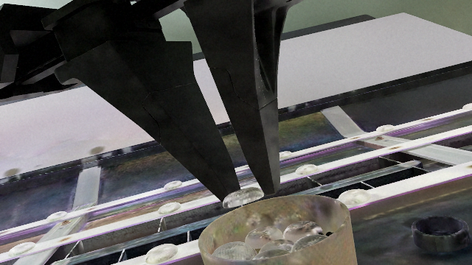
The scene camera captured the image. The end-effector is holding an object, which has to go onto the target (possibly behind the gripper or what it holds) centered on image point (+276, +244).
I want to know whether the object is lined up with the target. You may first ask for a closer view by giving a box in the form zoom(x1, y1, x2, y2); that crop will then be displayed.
zoom(170, 125, 310, 265)
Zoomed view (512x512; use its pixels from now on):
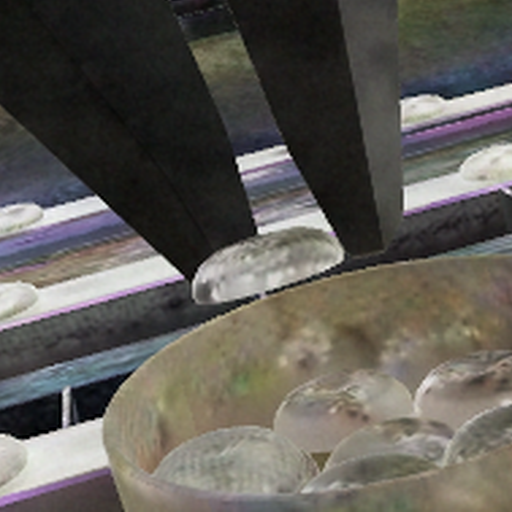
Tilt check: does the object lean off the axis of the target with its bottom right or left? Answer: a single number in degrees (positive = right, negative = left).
3
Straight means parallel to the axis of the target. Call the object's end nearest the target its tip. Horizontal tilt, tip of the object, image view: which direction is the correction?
Left
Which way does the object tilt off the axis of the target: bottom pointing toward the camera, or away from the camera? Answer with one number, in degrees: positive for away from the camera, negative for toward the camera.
-11
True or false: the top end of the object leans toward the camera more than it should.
False
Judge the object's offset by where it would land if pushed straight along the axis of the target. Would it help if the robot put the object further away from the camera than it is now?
No
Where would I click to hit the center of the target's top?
(391, 437)
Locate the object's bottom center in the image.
(270, 280)
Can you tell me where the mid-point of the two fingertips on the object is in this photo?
(297, 266)
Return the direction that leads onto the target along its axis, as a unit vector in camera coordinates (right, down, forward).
[0.23, 0.96, 0.12]
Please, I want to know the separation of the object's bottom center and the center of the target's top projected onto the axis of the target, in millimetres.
17.9 mm
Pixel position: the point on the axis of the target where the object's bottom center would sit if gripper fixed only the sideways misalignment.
(350, 268)
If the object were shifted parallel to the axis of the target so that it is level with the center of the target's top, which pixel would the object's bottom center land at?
(311, 446)
